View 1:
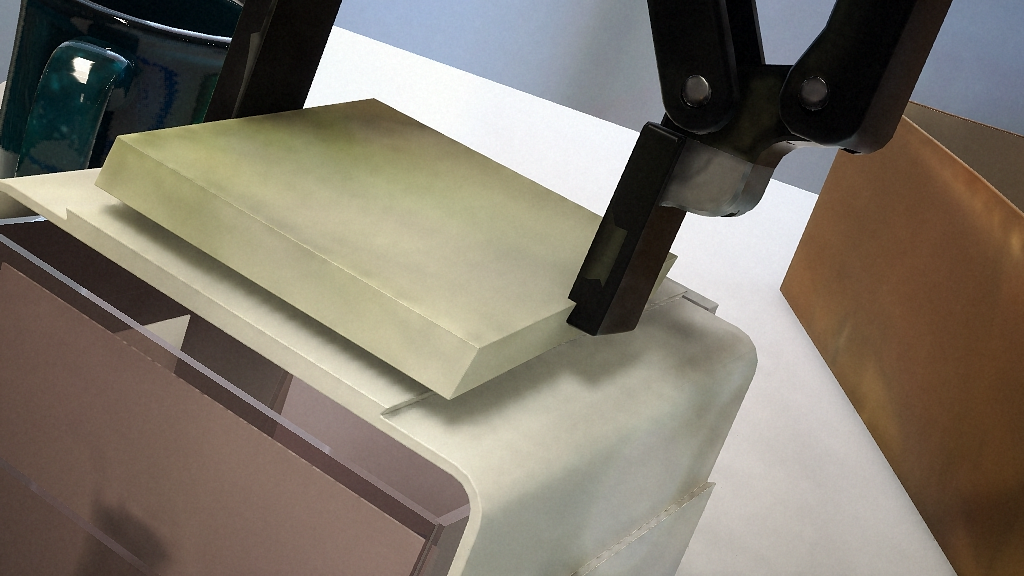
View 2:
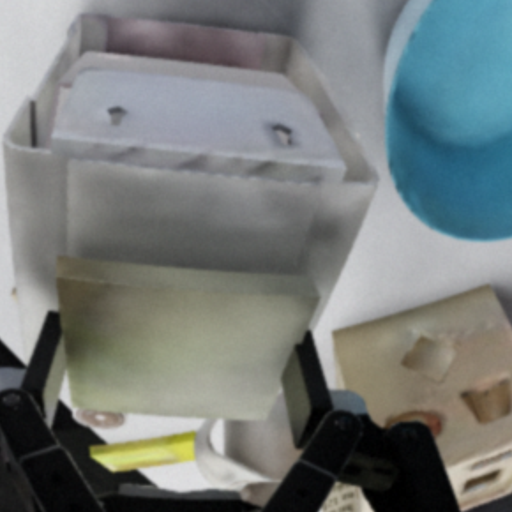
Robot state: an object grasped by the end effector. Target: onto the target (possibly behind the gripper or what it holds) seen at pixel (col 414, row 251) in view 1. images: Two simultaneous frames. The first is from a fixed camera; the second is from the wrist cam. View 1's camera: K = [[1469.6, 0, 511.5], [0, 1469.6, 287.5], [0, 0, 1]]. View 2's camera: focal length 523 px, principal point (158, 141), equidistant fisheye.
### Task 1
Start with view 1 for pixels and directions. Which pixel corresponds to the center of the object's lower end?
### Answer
(393, 245)
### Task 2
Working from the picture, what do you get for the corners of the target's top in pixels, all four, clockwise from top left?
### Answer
(62, 204), (431, 150), (690, 289), (388, 409)
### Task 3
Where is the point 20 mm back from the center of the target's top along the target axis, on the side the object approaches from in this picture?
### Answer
(446, 158)
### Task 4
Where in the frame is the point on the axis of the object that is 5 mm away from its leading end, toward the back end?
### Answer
(400, 221)
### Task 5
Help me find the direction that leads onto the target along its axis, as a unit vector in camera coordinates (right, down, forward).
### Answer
[-0.32, 0.88, 0.36]
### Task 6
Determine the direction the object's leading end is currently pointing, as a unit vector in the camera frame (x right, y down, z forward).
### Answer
[-0.31, 0.87, 0.37]
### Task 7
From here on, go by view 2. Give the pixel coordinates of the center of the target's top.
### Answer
(173, 310)
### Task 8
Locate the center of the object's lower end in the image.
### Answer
(175, 343)
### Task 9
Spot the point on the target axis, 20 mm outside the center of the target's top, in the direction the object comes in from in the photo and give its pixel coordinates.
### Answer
(172, 358)
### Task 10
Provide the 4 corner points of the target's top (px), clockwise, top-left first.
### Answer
(65, 160), (325, 186), (241, 399), (69, 386)
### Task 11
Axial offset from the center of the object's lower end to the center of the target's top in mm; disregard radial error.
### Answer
4.6 mm
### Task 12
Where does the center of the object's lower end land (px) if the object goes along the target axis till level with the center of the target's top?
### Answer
(175, 333)
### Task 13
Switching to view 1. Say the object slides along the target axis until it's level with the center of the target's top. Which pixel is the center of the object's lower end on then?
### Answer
(386, 267)
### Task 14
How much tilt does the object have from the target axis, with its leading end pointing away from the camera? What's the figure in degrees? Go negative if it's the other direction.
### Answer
1
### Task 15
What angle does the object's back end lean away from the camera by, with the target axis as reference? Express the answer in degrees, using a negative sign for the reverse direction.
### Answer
-1
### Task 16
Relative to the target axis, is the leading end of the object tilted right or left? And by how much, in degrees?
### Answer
right, 1°
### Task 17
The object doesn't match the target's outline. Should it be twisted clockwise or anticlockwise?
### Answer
clockwise
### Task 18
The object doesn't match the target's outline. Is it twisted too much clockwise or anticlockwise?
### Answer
anticlockwise
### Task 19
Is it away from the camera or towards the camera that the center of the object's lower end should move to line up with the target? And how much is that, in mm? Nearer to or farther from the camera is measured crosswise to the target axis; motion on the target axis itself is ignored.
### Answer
away, 12.4 mm
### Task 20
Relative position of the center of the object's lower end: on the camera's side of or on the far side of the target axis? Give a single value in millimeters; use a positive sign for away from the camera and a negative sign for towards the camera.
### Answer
-12.4
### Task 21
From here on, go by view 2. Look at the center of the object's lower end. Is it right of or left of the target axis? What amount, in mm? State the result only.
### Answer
right, 0.9 mm
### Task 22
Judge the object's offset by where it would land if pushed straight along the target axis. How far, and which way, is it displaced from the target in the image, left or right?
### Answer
0.9 mm right
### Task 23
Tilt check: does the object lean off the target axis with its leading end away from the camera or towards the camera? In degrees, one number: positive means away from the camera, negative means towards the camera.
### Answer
-1
